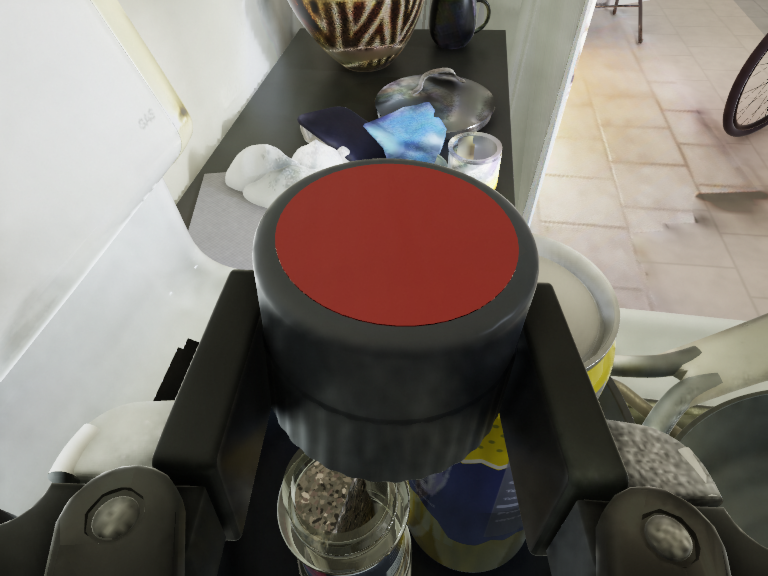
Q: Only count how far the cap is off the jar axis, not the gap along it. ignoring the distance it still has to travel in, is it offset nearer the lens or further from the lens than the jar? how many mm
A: nearer the lens, 7.5 mm

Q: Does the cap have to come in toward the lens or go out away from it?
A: out

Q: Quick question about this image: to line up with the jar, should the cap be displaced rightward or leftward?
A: It should be displaced leftward.

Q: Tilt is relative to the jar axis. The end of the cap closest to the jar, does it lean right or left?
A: It leans left.
